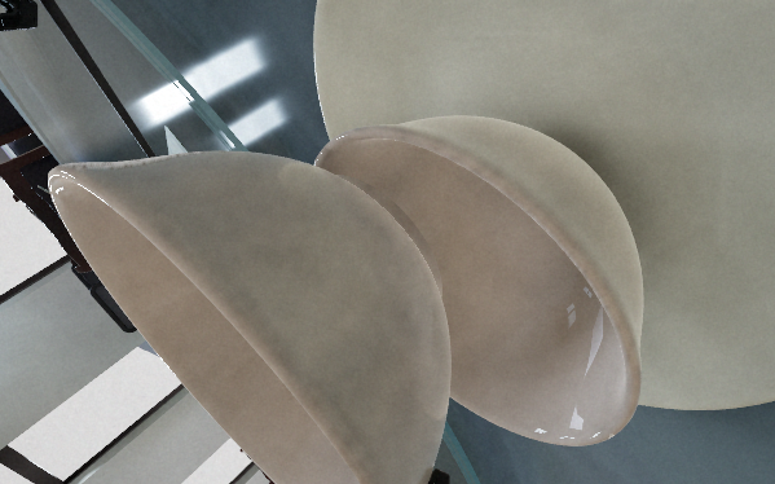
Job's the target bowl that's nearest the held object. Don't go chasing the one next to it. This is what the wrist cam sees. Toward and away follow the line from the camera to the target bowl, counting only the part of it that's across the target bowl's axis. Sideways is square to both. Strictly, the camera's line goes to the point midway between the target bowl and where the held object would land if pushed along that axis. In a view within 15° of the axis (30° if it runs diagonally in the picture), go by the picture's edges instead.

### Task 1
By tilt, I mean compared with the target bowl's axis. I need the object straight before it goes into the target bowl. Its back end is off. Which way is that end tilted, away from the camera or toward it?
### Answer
Toward the camera.
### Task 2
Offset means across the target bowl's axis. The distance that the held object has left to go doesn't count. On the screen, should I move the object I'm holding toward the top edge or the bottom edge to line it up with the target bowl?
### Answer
bottom
